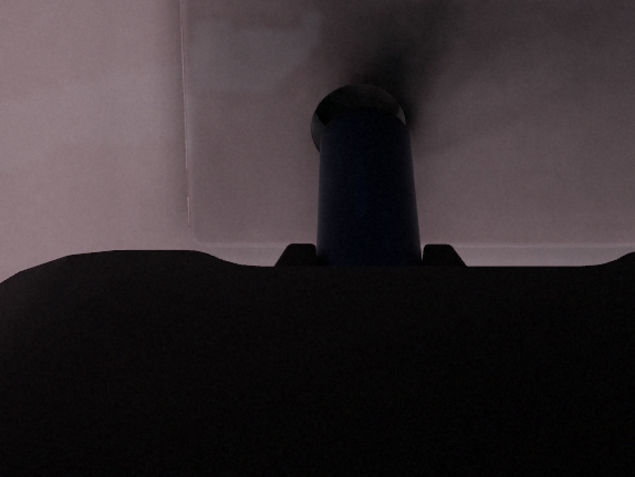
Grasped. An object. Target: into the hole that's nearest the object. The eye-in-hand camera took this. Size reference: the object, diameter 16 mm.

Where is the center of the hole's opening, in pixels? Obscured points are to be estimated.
[358, 128]
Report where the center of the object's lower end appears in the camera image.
[365, 143]
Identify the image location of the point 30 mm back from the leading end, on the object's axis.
[368, 256]
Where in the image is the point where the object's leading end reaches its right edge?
[410, 140]
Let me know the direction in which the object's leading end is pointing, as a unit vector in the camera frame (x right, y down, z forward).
[-0.04, -0.49, 0.87]
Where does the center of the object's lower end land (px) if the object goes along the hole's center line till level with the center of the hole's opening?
[364, 136]
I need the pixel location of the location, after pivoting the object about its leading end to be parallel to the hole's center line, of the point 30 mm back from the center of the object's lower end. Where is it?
[371, 227]
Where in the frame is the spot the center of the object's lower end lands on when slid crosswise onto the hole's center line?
[359, 135]
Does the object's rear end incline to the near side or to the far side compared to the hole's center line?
far side
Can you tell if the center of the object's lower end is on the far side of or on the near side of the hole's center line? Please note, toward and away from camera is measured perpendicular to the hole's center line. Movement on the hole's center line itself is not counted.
far side
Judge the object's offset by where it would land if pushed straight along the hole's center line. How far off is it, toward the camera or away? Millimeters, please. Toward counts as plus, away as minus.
-1.6 mm
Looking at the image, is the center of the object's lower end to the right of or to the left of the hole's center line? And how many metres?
right, 0.0010 m
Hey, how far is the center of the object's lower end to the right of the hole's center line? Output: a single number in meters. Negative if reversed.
0.0010
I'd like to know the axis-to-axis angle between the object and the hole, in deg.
10°
